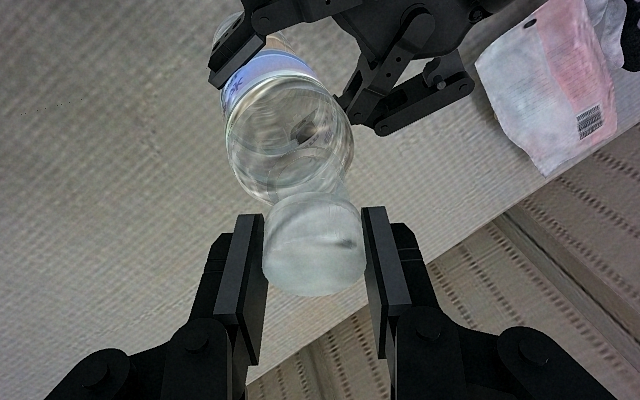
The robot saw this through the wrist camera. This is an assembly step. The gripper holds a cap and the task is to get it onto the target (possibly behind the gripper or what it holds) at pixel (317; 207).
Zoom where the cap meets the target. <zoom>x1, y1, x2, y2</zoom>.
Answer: <zoom>190, 110, 380, 300</zoom>
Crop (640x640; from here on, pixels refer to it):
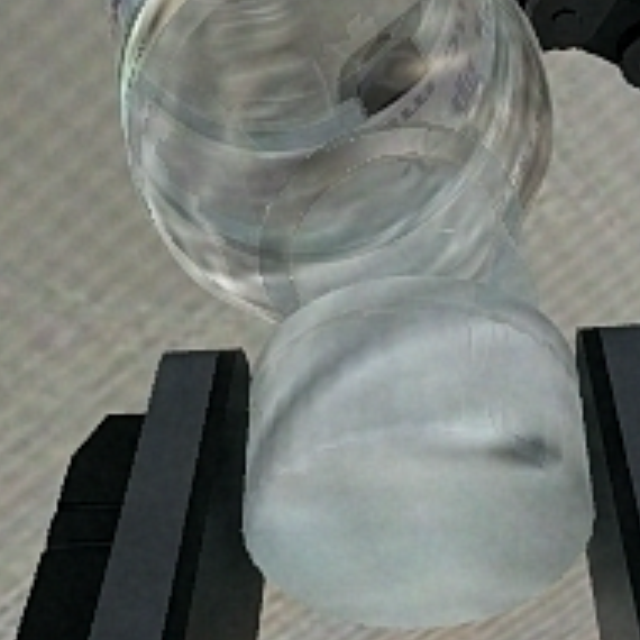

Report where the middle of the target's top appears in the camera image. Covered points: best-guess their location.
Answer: [428, 327]

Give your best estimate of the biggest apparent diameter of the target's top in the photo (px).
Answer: 233 px

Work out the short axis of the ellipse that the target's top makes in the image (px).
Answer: 178 px

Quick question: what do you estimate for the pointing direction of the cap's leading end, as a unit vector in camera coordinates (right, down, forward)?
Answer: [-0.05, -0.72, 0.70]

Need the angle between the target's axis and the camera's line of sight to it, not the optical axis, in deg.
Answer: 40°

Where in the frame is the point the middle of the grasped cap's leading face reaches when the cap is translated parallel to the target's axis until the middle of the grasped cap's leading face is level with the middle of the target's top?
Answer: [375, 288]

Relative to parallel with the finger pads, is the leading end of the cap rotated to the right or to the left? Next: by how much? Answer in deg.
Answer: Left, 1°

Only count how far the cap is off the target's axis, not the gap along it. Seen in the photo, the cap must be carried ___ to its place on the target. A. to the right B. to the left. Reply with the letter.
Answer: A

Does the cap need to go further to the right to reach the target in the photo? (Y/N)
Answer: Y

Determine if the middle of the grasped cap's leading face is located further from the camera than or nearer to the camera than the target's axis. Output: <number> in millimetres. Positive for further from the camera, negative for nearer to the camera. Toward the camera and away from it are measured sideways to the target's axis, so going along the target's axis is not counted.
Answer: -7.6

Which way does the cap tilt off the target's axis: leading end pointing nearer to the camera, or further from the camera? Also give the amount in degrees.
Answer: Nearer, 6°

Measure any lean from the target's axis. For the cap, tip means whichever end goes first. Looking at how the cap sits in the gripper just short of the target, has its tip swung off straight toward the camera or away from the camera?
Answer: Its tip has swung 6° toward the camera.
